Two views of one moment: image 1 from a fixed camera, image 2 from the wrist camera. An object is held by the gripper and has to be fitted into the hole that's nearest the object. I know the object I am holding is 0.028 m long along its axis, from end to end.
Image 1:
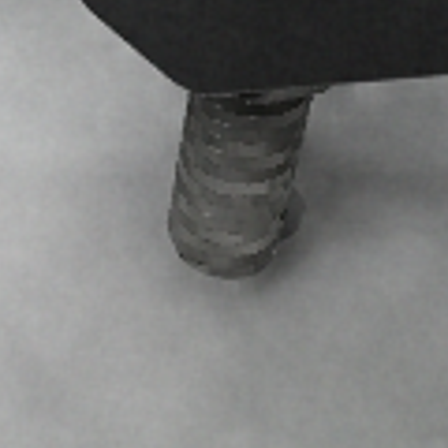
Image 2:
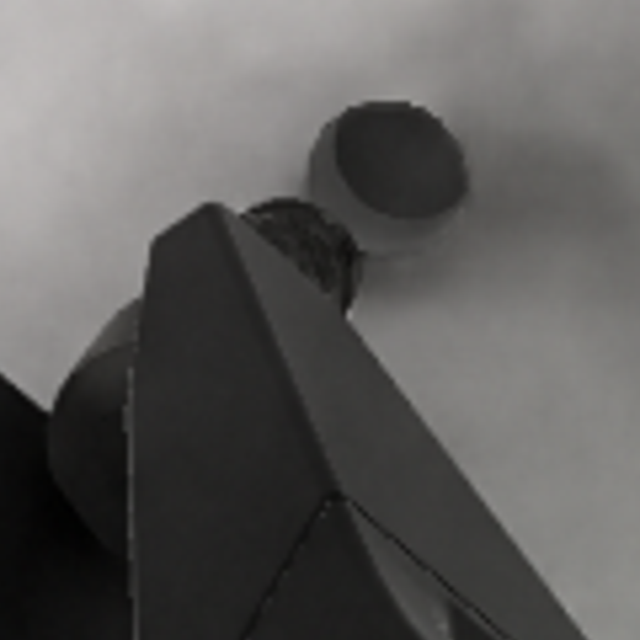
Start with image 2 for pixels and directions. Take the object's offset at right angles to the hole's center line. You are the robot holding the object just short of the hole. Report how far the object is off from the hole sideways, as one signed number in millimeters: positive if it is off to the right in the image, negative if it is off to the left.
-5.0 mm
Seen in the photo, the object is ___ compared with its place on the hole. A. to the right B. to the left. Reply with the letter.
B
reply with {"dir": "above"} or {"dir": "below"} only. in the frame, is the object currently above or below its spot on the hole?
{"dir": "below"}
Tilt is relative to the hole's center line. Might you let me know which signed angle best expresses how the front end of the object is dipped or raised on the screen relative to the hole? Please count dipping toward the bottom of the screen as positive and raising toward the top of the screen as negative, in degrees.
-7°
